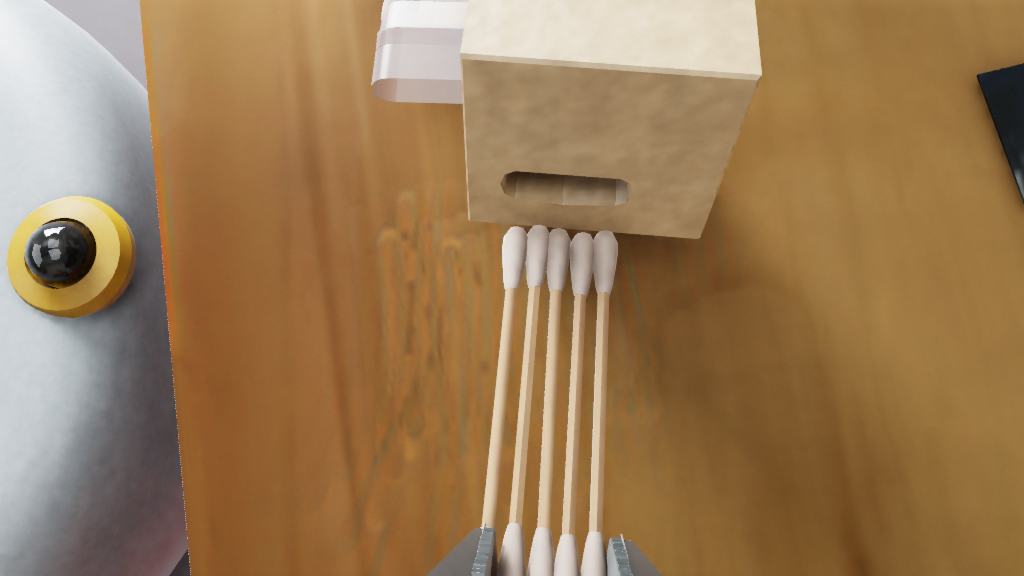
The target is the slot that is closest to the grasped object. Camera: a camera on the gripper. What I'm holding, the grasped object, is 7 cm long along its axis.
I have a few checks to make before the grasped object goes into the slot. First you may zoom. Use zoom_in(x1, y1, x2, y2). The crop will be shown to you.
zoom_in(380, 46, 910, 576)
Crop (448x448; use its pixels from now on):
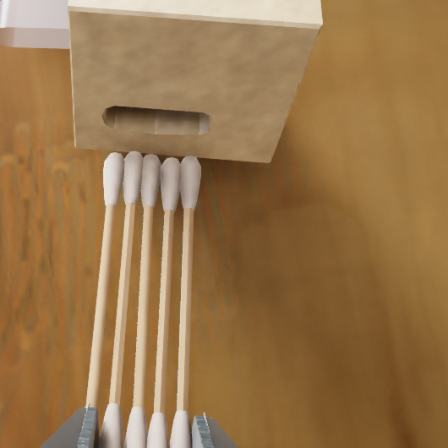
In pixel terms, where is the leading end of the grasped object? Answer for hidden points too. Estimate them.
(154, 154)
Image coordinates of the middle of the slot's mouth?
(157, 122)
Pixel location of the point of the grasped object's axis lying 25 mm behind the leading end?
(147, 255)
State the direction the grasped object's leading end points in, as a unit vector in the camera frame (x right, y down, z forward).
[0.08, -0.86, 0.50]
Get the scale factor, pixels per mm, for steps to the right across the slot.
4.5
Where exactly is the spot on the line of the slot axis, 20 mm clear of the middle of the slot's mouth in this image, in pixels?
(152, 198)
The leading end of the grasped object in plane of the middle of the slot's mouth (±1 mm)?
no
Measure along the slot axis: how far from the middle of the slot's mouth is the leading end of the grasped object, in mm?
7.2 mm
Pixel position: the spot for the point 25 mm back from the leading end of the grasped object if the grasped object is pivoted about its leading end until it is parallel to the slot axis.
(147, 255)
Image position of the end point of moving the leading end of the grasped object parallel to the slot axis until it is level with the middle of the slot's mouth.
(155, 128)
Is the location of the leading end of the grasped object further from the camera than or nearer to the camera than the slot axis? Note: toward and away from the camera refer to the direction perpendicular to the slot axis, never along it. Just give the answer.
further
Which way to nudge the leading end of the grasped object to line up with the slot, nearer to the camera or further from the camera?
nearer
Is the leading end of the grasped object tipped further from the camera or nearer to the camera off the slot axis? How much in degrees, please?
0 degrees
